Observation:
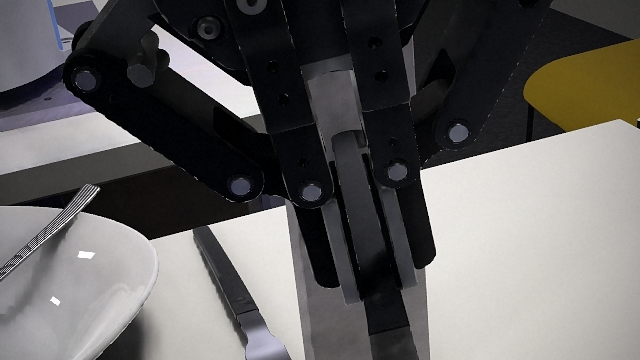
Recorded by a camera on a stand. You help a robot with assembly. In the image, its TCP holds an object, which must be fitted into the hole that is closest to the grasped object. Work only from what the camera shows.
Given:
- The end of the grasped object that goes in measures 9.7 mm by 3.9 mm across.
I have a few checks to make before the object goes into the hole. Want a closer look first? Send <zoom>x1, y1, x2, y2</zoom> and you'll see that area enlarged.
<zoom>280, 80, 390, 190</zoom>
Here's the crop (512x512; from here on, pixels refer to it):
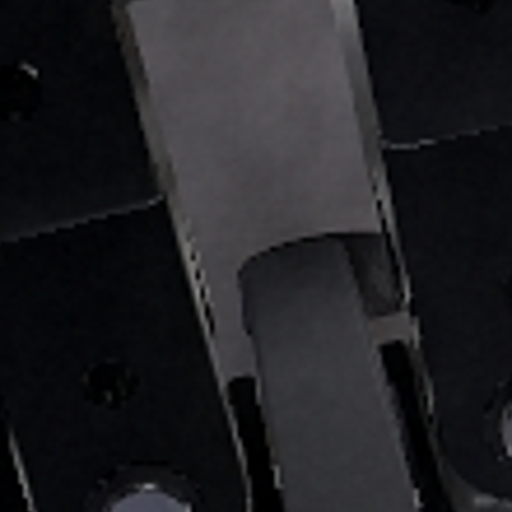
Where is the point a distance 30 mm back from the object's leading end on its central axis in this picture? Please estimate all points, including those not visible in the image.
(338, 453)
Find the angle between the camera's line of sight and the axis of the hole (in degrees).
27°
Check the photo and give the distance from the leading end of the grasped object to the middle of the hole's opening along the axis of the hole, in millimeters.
2.3 mm
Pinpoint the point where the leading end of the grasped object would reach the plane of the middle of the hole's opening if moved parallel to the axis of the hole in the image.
(285, 247)
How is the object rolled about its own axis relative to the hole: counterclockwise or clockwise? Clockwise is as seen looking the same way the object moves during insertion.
Counterclockwise
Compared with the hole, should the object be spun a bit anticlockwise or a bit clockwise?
clockwise
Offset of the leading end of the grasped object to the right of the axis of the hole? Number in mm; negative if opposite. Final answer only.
-3.2
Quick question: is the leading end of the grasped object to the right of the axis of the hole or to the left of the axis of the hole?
Left
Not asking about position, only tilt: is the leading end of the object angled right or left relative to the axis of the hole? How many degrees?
Right, 7°
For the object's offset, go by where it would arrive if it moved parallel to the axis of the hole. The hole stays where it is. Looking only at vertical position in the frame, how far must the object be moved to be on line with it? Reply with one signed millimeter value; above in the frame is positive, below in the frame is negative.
-3.2 mm
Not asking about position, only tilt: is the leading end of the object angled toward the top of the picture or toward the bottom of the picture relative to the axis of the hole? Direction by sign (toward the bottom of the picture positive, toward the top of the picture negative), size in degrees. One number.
-8
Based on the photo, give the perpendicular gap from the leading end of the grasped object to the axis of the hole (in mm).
4.6 mm
